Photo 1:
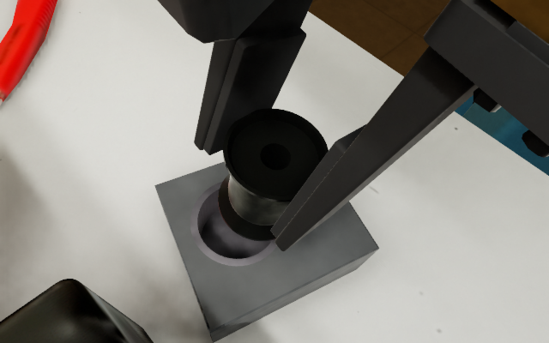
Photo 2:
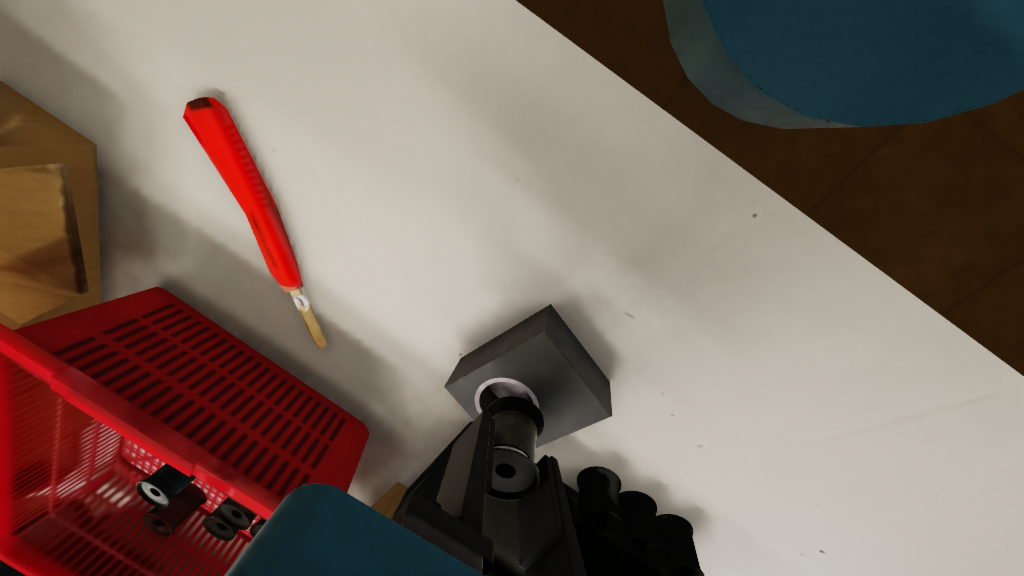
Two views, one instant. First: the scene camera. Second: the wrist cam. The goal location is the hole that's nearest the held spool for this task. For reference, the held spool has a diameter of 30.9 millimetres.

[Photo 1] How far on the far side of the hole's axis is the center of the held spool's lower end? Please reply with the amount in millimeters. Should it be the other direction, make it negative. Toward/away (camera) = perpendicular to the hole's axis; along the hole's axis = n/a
2.5
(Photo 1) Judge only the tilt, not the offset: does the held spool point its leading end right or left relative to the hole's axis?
left
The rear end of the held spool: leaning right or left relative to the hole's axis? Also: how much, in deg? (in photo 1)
right, 4 deg
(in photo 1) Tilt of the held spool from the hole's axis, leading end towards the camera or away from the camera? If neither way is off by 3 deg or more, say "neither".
neither
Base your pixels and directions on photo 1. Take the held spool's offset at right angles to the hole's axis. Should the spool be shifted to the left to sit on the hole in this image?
Yes
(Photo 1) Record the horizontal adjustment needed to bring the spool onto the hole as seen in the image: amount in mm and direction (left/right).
7.6 mm left
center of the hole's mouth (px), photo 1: [238, 219]
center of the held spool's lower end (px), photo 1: [260, 200]
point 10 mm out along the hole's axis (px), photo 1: [238, 209]
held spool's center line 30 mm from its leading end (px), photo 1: [275, 158]
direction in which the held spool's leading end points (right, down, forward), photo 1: [-0.18, 0.49, 0.85]
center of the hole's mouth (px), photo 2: [506, 405]
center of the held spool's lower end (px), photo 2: [514, 420]
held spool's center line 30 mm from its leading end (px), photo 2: [505, 469]
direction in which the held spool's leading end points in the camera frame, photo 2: [0.13, -0.40, 0.91]
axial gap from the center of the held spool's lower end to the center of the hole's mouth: 14.1 mm
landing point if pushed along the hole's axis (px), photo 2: [519, 402]
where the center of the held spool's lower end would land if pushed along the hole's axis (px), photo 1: [257, 216]
